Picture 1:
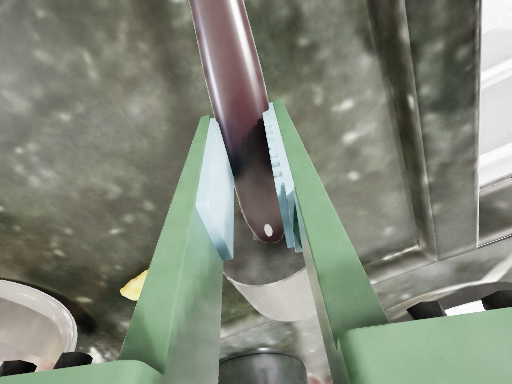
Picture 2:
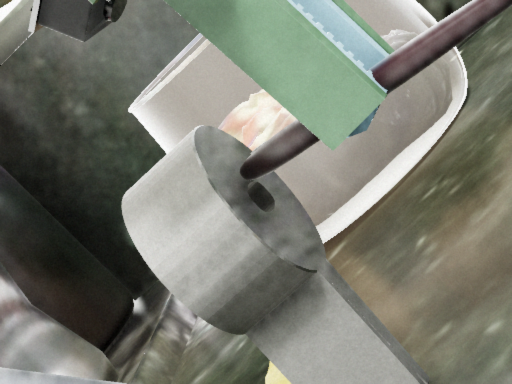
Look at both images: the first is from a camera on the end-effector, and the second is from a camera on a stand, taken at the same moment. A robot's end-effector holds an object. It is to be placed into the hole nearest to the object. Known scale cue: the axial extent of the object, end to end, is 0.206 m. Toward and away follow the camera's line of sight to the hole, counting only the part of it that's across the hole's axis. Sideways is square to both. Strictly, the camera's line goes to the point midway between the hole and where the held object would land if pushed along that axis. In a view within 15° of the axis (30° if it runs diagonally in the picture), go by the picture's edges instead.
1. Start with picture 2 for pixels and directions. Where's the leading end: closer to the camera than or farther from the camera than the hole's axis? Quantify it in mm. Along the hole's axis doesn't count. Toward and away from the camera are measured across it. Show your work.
Picture 2: leading end at (244, 173), hole at (261, 196)
Picture 1: leading end at (272, 240), hole at (269, 229)
Let g be the gap along the axis, d the offset away from picture 2's camera, and s the offset downward in picture 2
s ≈ -9.0 mm
In picture 2 it looks 1.0 mm out along the axis: 0.95 g + 0.3 d = 1.0
In picture 1 it looks -1.7 mm across the axis (right is positive): -0.93 d + 0.38 s = -1.7
Solving: g = 1.6 mm, d = -1.8 mm
=> 1.8 mm closer
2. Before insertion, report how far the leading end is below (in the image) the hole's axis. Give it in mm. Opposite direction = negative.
-9.0
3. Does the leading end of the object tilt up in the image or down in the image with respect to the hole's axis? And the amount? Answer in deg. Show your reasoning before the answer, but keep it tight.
Leading end at (244, 173)
50 mm back along its center line: (364, 91)
If it were straight, that would be at (360, 68)
The difference has a component of 19.7 px down in the image
At about 3.32 px/mm, that's 19.7 / 3.32 = 5.9 mm
Its rear end leans asin(5.9 / 50) = 7° that way, so its leading end points up in the image
=> 7 deg up
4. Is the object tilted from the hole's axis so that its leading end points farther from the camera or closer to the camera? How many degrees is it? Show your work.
If it were straight, the object would be seen about 72° from end-on
It's seen about 60° from end-on
Its rear end leans 72 - 60 = 12° closer to the camera, so its leading end points farther from the camera
=> 12 deg farther
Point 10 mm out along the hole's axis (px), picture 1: (261, 216)
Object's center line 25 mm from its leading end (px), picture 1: (261, 195)
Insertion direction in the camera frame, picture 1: [0.43, 0.72, 0.55]
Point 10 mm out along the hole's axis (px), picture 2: (283, 176)
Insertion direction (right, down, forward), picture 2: [-0.71, 0.64, 0.30]
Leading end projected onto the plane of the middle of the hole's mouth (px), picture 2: (241, 176)
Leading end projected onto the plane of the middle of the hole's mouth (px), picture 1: (273, 242)
